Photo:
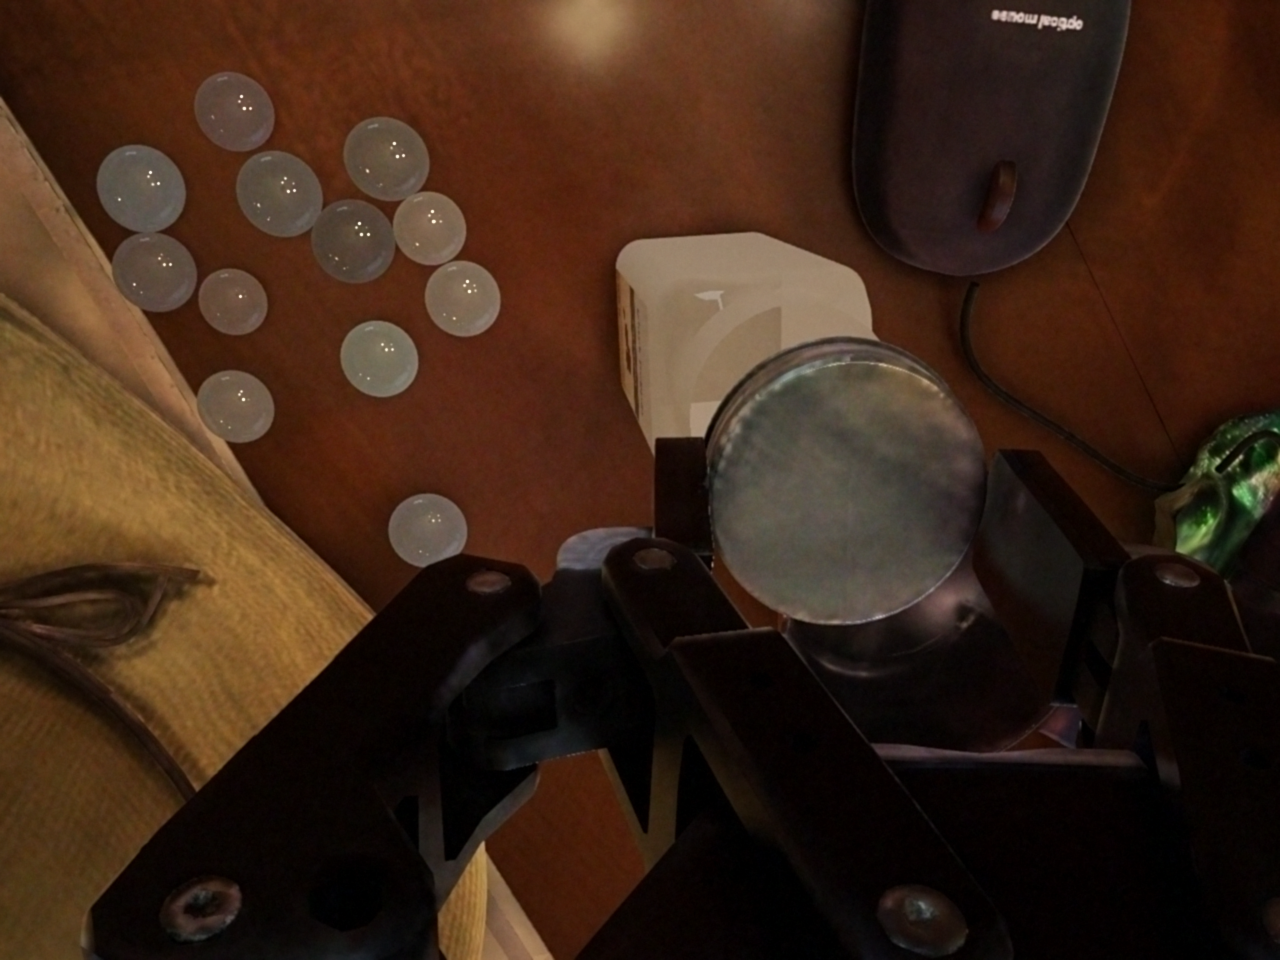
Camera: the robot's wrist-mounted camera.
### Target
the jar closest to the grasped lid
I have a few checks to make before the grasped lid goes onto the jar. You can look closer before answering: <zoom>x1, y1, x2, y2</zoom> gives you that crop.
<zoom>550, 160, 1060, 670</zoom>
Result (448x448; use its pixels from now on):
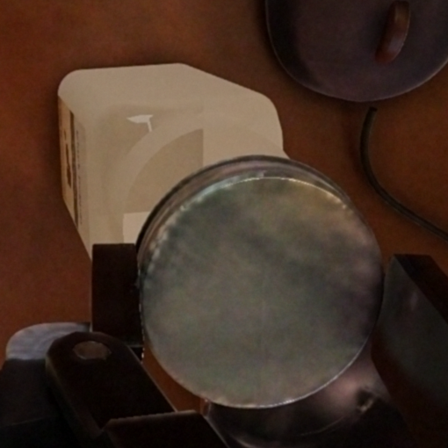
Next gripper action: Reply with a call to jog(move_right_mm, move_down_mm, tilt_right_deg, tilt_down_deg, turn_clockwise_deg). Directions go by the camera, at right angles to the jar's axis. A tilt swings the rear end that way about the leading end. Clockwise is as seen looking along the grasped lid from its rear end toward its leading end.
jog(-1.2, -4.7, 7, 0, 0)
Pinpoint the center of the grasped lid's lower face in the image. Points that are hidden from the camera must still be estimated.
[249, 275]
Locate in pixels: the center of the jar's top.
[215, 221]
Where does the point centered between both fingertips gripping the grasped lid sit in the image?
[251, 291]
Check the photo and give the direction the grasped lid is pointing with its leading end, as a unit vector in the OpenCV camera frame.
[-0.01, -0.32, 0.95]
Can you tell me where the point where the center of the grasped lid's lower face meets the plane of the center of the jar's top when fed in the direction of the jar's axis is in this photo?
[220, 244]
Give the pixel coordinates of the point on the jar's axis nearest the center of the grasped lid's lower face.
[244, 251]
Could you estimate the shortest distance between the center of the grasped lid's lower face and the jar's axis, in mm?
4.8
